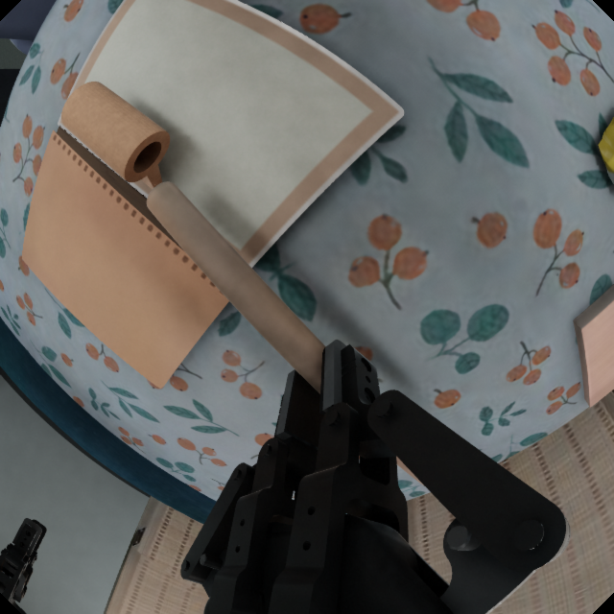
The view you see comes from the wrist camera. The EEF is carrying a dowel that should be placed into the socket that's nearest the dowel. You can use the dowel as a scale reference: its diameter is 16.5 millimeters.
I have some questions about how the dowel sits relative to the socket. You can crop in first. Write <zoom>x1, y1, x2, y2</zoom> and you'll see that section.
<zoom>70, 90, 270, 290</zoom>
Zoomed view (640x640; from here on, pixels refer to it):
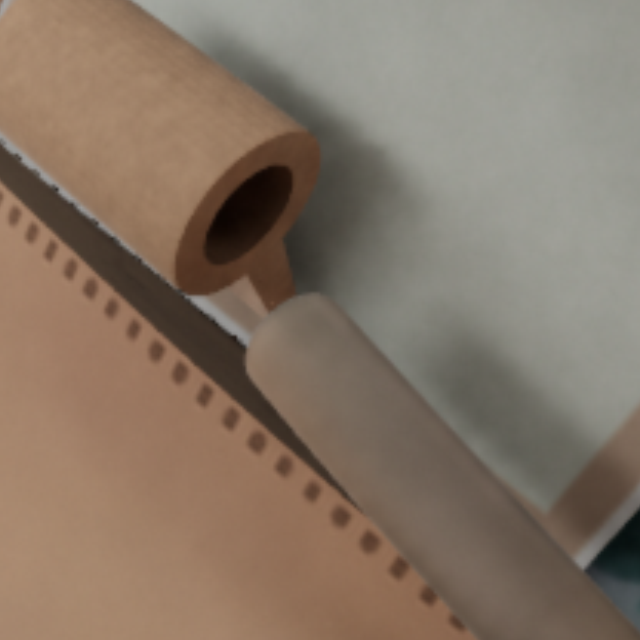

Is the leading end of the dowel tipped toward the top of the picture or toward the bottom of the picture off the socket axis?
up

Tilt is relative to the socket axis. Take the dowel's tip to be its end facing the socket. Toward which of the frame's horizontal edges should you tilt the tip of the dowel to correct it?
Toward the bottom edge

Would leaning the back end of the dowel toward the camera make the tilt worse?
Yes

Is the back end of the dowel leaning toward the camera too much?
Yes

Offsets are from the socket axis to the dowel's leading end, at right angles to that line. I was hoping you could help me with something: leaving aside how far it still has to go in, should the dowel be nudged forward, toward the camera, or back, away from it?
back

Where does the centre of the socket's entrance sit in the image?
[249, 215]

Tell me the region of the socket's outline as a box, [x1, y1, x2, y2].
[204, 164, 293, 264]

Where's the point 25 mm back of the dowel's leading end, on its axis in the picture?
[378, 436]

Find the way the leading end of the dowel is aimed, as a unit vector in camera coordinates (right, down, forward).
[-0.68, -0.73, -0.10]

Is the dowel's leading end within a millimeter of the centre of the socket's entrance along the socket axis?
no

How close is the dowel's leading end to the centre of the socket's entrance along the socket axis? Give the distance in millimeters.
18.6 mm
